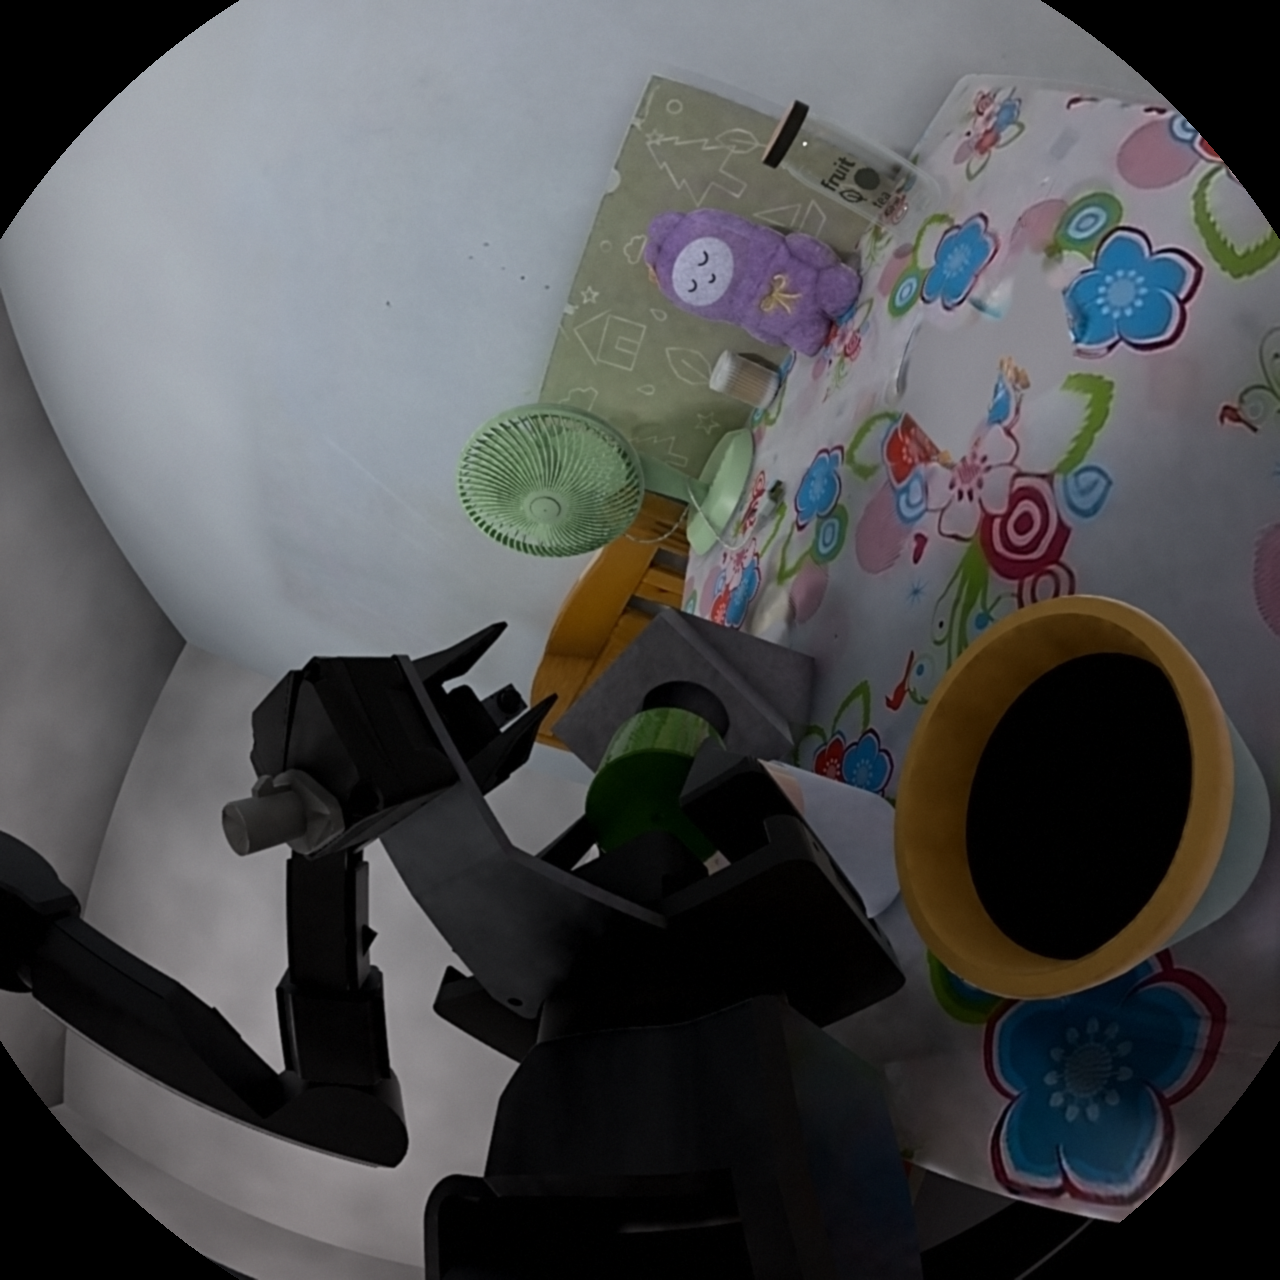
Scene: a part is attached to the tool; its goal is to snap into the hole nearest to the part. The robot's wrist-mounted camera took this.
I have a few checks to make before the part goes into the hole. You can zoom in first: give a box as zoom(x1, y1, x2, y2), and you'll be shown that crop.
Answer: zoom(550, 600, 810, 860)
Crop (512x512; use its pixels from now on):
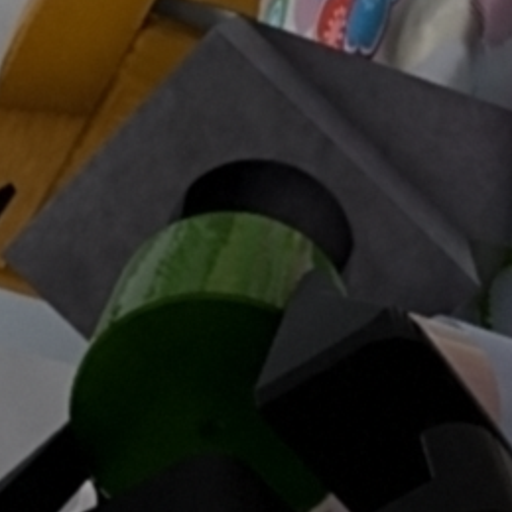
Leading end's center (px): (230,325)
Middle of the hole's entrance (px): (258,252)
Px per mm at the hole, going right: 3.7
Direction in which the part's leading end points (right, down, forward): [0.12, -0.17, 0.98]
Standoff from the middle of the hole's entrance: 61.2 mm
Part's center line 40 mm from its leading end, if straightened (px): (199,405)
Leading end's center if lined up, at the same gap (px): (226,335)
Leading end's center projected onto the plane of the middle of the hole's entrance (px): (261,244)
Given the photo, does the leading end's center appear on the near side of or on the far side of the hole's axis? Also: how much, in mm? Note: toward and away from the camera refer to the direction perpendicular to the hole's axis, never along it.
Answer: Near side, 2.3 mm
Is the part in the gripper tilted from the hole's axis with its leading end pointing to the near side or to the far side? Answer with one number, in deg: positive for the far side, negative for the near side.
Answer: -1
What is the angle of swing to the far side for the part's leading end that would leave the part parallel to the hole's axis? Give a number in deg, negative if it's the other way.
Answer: 1
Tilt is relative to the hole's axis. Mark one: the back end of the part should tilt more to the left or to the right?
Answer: left
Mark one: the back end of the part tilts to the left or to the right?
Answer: right
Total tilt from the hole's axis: 4°
